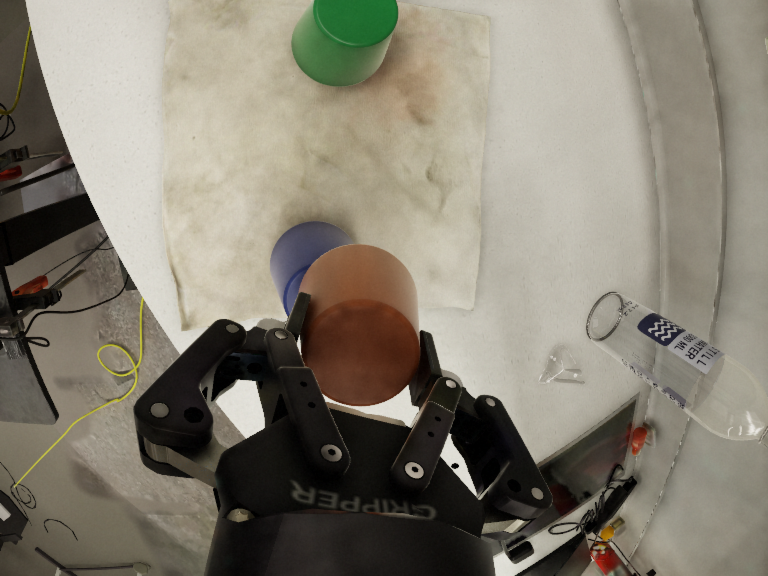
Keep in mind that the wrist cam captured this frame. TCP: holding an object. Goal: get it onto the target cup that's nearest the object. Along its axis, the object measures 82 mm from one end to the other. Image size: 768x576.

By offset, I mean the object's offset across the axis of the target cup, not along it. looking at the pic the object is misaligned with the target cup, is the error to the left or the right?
to the right

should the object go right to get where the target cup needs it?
no

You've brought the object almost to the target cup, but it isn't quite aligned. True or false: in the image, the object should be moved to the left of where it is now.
True

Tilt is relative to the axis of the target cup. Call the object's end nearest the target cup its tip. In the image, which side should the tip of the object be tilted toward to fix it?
Left

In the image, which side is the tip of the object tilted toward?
Right

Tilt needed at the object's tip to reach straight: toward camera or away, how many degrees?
Toward, 9°

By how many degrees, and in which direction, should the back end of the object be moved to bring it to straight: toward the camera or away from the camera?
9°, away from the camera

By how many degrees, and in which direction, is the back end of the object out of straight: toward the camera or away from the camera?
9°, toward the camera
